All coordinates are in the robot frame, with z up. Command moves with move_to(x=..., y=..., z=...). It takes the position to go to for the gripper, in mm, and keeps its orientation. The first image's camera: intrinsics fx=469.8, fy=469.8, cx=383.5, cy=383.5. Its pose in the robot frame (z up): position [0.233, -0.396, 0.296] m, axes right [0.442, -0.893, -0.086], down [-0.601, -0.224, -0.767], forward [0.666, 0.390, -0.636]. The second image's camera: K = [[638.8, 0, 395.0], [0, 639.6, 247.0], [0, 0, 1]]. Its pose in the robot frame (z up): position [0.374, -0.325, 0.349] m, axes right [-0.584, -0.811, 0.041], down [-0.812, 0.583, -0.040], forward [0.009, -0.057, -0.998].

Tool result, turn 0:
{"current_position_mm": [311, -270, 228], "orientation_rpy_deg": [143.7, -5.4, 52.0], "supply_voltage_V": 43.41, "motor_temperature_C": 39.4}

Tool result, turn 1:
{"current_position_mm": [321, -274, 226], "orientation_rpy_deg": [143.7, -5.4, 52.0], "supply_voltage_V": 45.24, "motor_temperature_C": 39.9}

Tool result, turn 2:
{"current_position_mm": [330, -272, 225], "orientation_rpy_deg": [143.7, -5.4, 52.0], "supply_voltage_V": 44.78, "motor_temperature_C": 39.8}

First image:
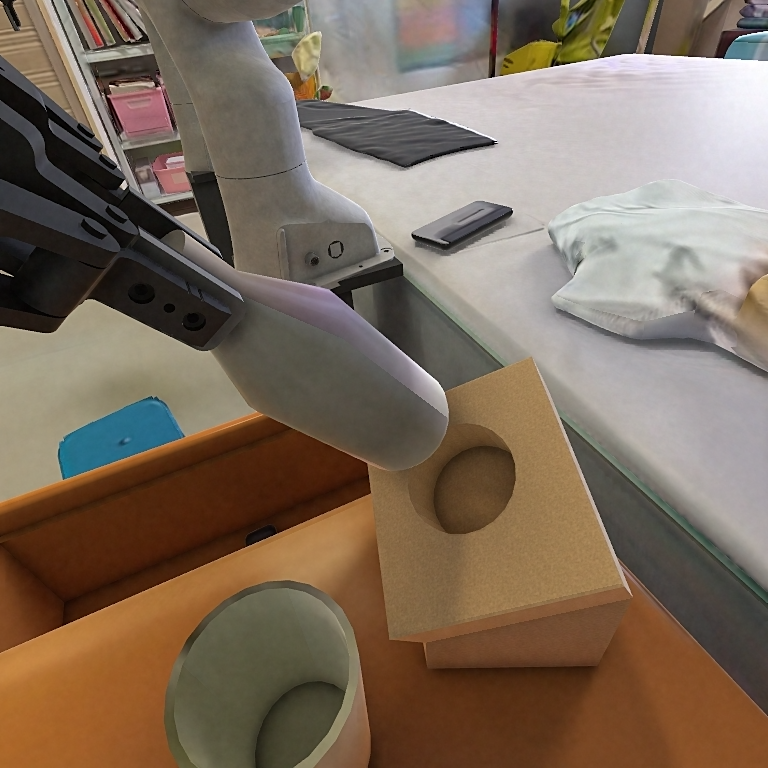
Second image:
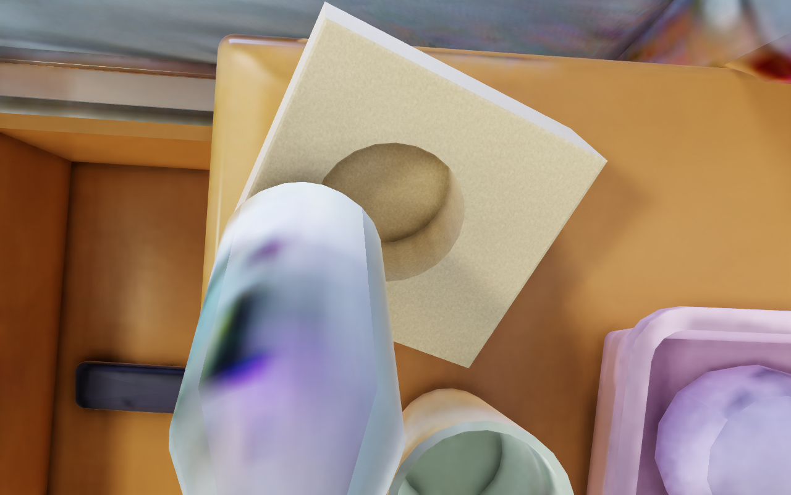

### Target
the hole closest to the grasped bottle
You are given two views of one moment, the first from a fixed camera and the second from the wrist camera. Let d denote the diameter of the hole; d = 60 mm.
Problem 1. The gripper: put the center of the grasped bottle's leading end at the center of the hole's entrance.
move_to(x=321, y=-305, z=206)

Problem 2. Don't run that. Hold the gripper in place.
move_to(x=330, y=-272, z=225)

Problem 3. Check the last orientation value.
[143.7, -5.4, 52.0]

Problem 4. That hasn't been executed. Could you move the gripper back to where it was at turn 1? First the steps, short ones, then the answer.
Now at [330, -272, 225]
Move by [-9, -2, 1]
x: 330 - 9 = 321
y: -272 - 2 = -274
z: 225 + 1 = 226
So: move_to(x=321, y=-274, z=226)
